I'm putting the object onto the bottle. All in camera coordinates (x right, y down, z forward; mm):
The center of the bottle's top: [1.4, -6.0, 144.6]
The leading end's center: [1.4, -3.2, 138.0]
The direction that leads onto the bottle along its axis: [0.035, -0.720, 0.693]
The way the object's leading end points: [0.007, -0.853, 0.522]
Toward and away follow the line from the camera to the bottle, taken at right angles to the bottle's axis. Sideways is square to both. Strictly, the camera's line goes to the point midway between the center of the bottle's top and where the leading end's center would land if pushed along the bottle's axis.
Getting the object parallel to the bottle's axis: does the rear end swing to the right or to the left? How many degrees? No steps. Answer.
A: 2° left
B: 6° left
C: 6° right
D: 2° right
A

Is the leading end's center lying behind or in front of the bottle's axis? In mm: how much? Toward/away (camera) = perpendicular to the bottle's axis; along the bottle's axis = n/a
In front, 2.9 mm

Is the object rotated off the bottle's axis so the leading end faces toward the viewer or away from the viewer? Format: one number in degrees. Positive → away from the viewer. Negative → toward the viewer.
-12

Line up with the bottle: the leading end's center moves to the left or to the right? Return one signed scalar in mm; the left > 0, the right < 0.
0.2
